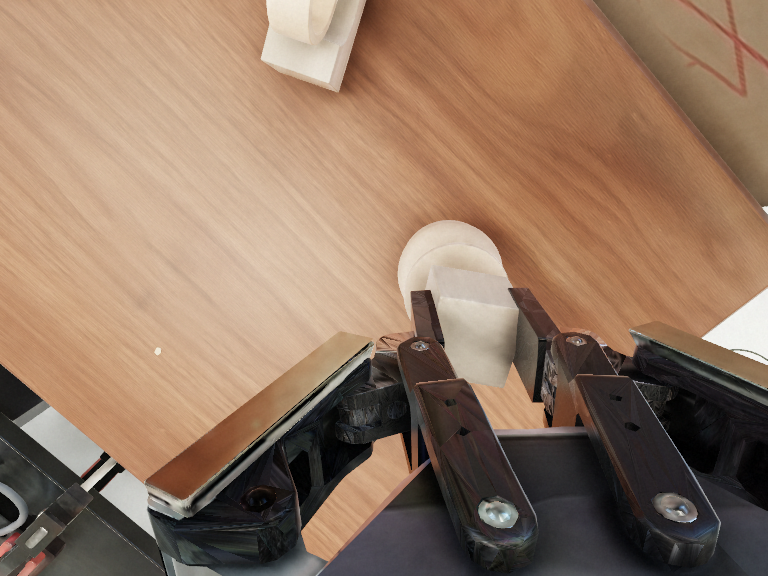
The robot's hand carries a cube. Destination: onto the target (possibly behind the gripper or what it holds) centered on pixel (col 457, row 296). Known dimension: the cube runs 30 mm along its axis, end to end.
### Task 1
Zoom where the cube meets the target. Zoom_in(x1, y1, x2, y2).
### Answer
zoom_in(370, 210, 580, 420)
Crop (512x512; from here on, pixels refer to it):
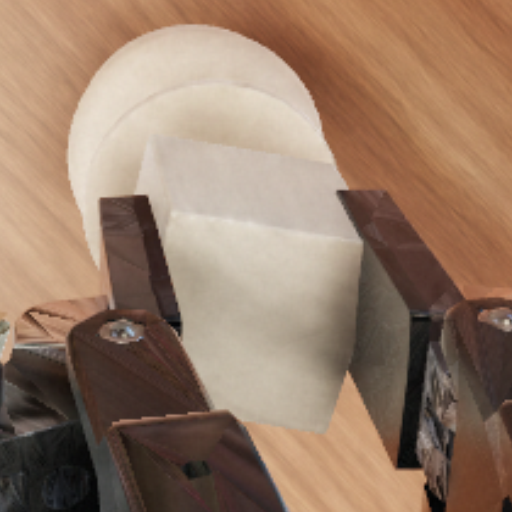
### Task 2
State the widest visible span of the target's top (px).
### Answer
262 px
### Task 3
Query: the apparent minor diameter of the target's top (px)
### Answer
248 px
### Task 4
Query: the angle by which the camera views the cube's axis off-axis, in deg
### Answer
25°
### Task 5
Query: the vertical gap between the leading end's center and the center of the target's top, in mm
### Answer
5.2 mm
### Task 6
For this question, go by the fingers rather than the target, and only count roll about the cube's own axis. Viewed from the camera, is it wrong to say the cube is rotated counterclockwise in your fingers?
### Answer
Yes
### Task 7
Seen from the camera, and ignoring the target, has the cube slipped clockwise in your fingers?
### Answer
Yes
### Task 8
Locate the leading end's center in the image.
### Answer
[218, 233]
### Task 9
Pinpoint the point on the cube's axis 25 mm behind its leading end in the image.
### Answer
[244, 309]
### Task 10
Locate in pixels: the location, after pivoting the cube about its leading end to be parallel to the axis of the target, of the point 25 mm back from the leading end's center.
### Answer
[235, 286]
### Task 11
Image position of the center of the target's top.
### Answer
[212, 212]
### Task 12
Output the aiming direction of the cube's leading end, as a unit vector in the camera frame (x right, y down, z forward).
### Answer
[0.01, -0.37, 0.93]
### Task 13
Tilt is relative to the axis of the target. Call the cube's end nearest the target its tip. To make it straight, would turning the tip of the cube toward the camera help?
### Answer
No
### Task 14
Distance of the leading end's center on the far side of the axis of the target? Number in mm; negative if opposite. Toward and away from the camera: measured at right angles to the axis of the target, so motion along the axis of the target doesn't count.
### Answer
+2.0
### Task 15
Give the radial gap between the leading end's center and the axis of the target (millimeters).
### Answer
2.0 mm
